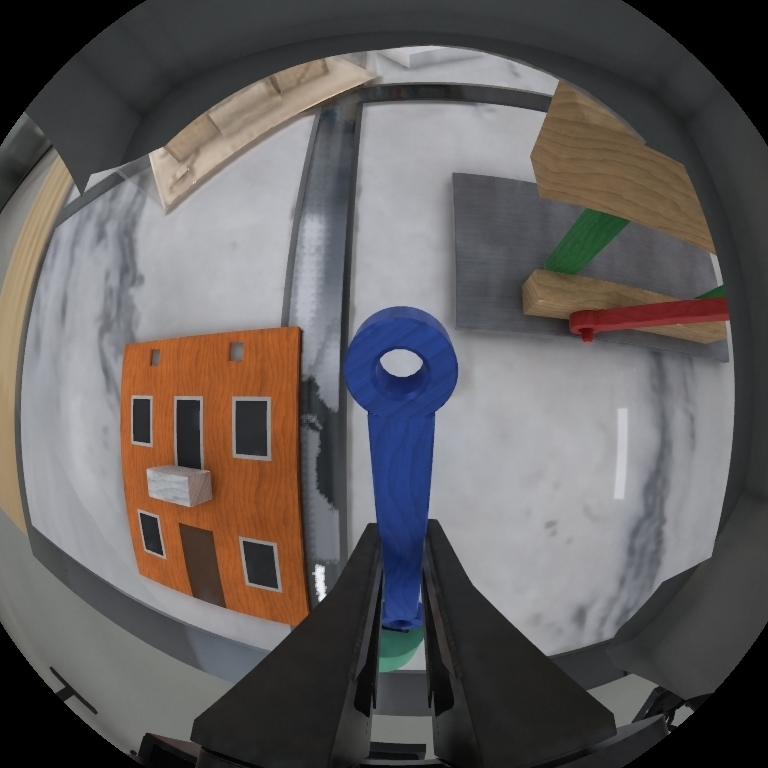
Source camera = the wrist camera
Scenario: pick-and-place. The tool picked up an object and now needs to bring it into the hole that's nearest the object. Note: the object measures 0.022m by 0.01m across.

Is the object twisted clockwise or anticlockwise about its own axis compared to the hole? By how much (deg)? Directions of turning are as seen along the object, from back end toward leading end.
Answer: anticlockwise, 4°
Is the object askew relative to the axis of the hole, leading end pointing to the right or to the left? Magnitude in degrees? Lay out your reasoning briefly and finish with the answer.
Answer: Leading end at (401, 621)
50 mm back along its center line: (402, 582)
If it were straight, that would be at (417, 576)
The difference has a component of 13.1 px to the left
At about 2.49 px/mm, that's 13.1 / 2.49 = 5.3 mm
Its back end leans asin(5.3 / 50) = 6° that way, so its leading end points to the right
So: right, 6°
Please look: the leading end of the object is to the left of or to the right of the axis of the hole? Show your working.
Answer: Leading end at (401, 621), hole at (385, 620)
Gap along the axis ≈ 3.0 mm
Pushed straight in, it lands at (401, 623)
Its miss has a component of 15.4 px to the right
Scale that way ≈ 1.89 px/mm
Offset = 15.4 / 1.89 = 8.1 mm
So: right
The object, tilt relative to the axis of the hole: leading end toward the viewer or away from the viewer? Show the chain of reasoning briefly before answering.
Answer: Leading end at (401, 621)
50 mm back along its center line: (402, 582)
If it were straight, that would be at (417, 576)
The difference has a component of 9.4 px toward the viewer
At about 2.02 px/mm, that's 9.4 / 2.02 = 4.7 mm
Its back end leans asin(4.7 / 50) = 5° that way, so its leading end points away from the viewer
So: away
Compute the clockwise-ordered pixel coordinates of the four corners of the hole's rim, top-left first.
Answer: (366, 608), (408, 614), (406, 631), (362, 624)
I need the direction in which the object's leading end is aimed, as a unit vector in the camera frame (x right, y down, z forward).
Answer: [0.04, 0.89, 0.46]
